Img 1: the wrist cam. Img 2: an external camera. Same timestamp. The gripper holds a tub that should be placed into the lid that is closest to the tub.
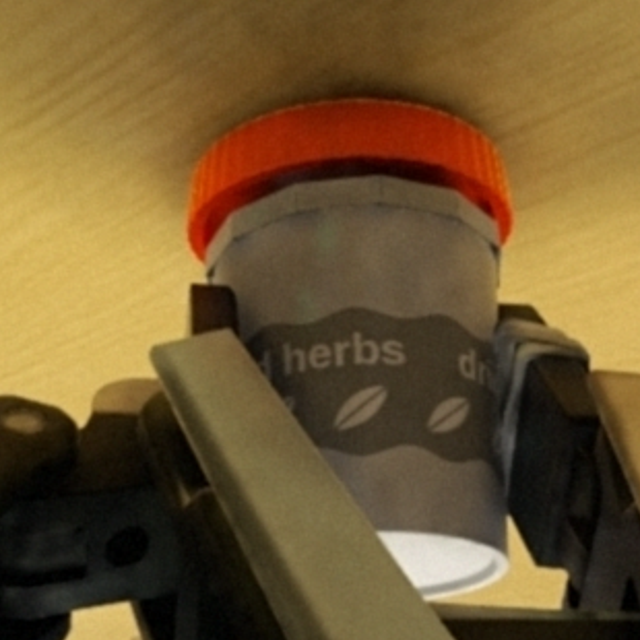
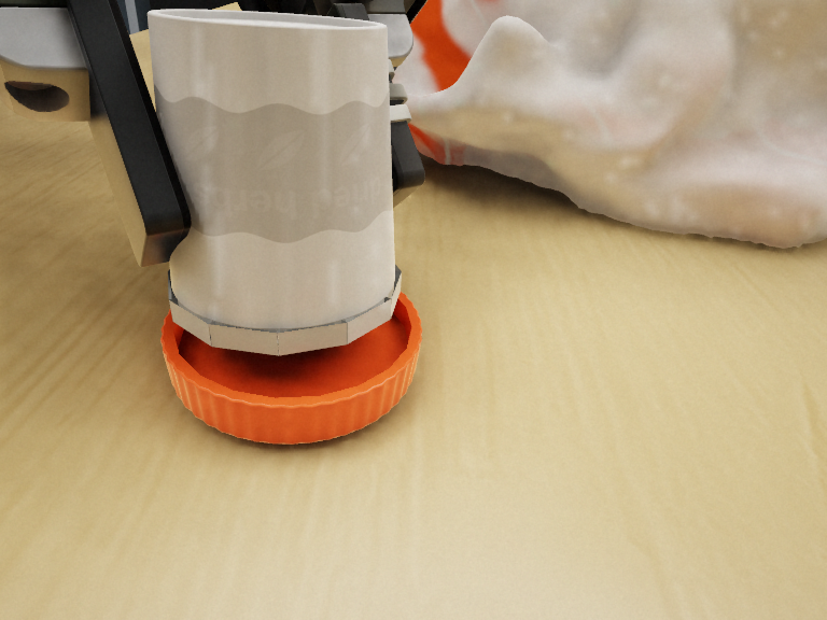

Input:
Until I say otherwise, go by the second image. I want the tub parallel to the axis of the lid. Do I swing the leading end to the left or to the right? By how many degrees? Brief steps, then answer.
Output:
Leading end at (289, 291)
30 mm back along its center line: (280, 141)
If it were straight, that would be at (284, 144)
The difference has a component of 4.3 px to the left
At about 5.87 px/mm, that's 4.3 / 5.87 = 0.7 mm
Its rear end leans asin(0.7 / 30) = 1° that way, so its leading end points to the right
=> left, 1 degree
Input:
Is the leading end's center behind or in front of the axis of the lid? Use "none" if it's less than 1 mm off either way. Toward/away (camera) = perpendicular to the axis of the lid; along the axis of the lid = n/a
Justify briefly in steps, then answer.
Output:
The second image: leading end at (289, 291), lid at (297, 319)
The first image: leading end at (351, 256), lid at (347, 237)
Let g be the gap along the axis, d the offset away from the second image's camera, and s the offset to the right in the second image
s ≈ -1.6 mm
In the second image it looks 5.7 mm out along the axis: 0.82 g + 0.57 d = 5.7
In the first image it looks 2.9 mm out along the axis: 0.89 g - 0.36 d + 0.27 s = 2.9
Solving: g = 4.9 mm, d = 2.9 mm
=> behind
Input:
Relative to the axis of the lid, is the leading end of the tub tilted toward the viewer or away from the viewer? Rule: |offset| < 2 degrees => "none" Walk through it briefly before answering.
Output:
If it were straight, the tub would be seen about 58° from end-on
It's seen about 62° from end-on
Its rear end leans 62 - 58 = 4° away from the viewer, so its leading end points toward the viewer
=> toward
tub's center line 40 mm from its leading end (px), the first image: (366, 504)
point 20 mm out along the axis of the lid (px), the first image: (351, 353)
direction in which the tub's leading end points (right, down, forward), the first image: [0.02, -0.87, 0.49]
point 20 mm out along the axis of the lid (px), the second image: (295, 230)
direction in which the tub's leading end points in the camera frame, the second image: [-0.06, 0.86, 0.50]
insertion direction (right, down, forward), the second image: [-0.10, 0.83, 0.55]
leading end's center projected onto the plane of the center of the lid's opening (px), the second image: (289, 311)
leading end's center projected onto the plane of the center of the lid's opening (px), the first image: (349, 228)
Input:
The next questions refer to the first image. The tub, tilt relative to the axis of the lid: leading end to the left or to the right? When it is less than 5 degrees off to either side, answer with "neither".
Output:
neither
